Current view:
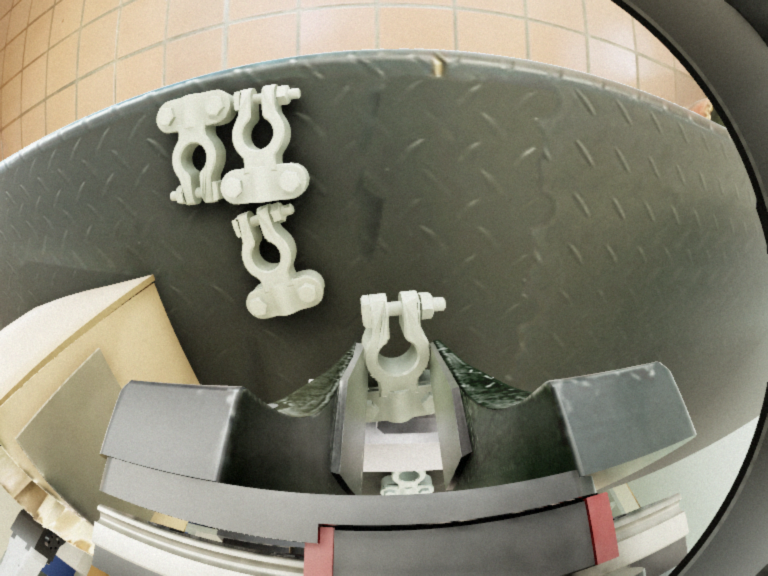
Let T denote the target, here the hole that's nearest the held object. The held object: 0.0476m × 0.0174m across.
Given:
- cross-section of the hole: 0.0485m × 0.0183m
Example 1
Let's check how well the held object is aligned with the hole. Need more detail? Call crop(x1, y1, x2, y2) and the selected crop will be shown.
crop(240, 250, 520, 530)
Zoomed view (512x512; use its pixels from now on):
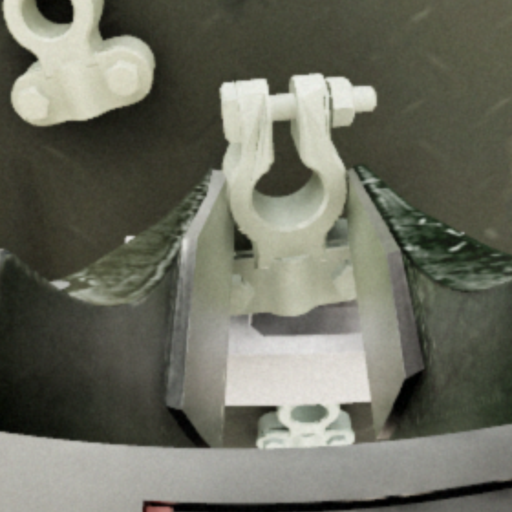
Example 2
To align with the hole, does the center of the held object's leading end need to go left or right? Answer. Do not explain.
right
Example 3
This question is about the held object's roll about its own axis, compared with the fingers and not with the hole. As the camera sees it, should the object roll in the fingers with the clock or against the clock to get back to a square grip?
with the clock
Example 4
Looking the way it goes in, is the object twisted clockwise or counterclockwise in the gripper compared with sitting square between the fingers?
It's twisted counterclockwise in the gripper.
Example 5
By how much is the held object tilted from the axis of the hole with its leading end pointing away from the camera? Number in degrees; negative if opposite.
-16.7
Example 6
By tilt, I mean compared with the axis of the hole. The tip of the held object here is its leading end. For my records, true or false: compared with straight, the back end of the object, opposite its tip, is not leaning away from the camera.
False
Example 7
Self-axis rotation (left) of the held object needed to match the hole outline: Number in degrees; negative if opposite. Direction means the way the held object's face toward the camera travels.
6.0
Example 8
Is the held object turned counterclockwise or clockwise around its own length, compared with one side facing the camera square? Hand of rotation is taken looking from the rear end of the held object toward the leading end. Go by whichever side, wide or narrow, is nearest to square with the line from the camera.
counterclockwise
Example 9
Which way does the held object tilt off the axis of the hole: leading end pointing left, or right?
right
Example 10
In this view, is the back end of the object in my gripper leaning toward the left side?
Yes
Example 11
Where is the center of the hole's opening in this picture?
(338, 305)
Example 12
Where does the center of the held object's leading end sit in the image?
(289, 296)
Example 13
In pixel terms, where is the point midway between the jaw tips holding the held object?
(284, 164)
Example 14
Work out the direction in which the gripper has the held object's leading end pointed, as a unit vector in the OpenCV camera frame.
[0.05, 0.94, 0.34]
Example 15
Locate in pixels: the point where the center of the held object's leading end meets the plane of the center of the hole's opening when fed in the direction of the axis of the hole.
(288, 305)
